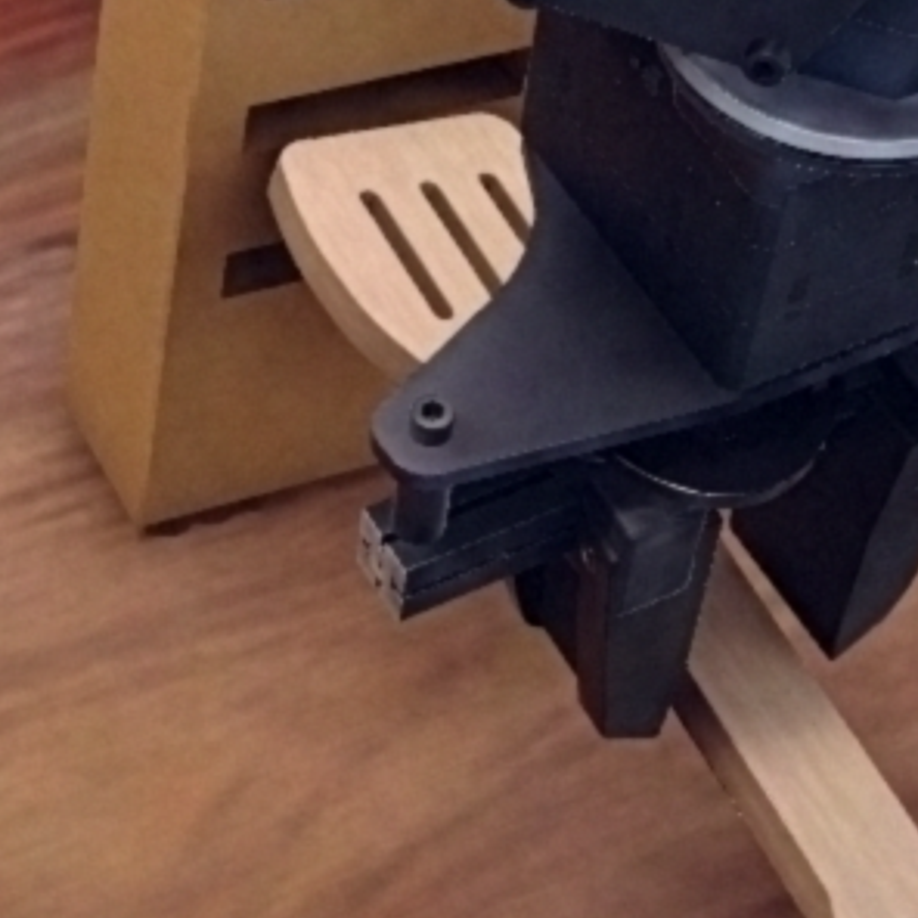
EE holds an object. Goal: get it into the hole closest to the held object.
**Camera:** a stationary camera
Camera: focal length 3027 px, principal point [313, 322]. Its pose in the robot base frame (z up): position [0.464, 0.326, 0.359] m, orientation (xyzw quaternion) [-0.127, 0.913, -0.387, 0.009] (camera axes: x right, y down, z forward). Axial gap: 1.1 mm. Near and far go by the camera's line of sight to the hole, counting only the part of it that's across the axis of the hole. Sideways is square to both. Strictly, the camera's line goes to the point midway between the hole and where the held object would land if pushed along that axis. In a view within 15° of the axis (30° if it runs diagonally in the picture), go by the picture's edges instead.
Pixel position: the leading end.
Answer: [378, 141]
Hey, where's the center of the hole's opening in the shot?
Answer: [388, 100]
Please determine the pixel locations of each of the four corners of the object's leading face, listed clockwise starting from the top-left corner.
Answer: [277, 142], [489, 107], [474, 140], [264, 177]
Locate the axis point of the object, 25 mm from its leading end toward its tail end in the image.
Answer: [461, 267]
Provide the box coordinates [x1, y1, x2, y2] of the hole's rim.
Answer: [240, 45, 532, 156]
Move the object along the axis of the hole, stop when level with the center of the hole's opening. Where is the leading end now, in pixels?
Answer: [375, 136]
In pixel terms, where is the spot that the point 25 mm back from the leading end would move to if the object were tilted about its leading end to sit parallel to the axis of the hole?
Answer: [459, 253]
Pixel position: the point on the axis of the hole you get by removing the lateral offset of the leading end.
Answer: [392, 105]
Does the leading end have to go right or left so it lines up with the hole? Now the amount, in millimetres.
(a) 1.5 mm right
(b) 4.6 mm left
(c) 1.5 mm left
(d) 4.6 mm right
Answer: d
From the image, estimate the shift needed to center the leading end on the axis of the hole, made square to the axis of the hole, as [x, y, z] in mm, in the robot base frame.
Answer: [-1.1, -0.9, 6.5]
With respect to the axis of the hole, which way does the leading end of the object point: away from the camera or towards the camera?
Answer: Towards
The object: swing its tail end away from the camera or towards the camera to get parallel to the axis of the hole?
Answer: Towards
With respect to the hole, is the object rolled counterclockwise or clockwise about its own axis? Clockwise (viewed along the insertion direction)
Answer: Clockwise
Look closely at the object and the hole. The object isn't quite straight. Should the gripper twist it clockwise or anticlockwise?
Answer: anticlockwise
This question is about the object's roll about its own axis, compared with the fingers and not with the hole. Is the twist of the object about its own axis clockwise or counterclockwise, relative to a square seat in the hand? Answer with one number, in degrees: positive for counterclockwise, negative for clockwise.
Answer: -13
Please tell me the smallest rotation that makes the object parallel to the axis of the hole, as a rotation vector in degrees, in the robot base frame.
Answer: [6, 5, -2]
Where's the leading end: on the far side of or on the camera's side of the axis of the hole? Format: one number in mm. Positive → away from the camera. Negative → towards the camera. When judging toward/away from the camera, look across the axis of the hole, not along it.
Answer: 4.7
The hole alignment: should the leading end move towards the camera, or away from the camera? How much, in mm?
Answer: 4.7 mm towards
